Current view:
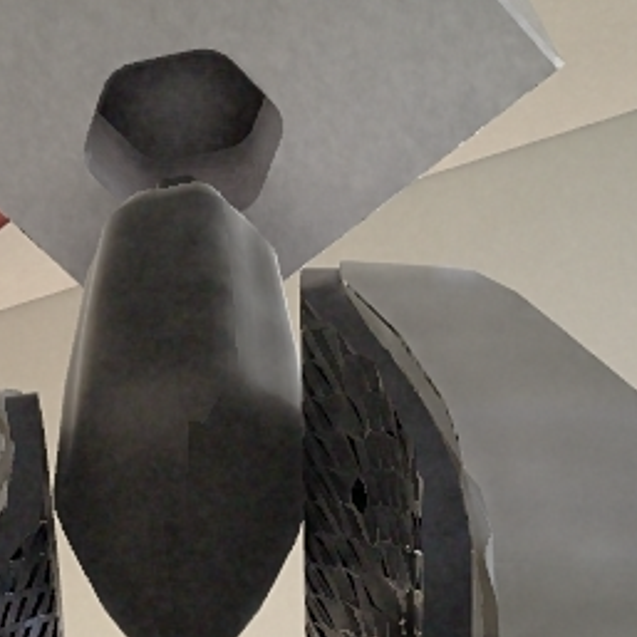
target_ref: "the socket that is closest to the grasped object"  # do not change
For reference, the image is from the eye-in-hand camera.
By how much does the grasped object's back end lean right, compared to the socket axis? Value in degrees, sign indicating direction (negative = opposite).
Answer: 0
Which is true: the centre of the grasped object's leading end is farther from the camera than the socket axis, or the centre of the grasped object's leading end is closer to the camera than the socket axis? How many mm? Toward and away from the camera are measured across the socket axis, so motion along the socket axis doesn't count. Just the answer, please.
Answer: Farther, 3 mm
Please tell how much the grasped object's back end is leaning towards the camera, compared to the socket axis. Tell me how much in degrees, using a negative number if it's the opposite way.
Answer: -5
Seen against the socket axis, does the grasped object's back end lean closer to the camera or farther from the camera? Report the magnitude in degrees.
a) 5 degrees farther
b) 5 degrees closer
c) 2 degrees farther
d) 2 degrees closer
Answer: a
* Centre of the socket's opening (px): (182,140)
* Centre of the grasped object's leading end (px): (180,200)
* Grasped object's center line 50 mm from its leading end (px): (183,583)
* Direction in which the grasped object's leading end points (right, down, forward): [0.01, -0.57, 0.83]
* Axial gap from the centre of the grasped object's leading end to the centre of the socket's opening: 7 mm
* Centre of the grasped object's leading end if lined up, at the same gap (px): (183,171)
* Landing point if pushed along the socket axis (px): (179,169)
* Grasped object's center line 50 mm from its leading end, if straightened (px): (187,534)
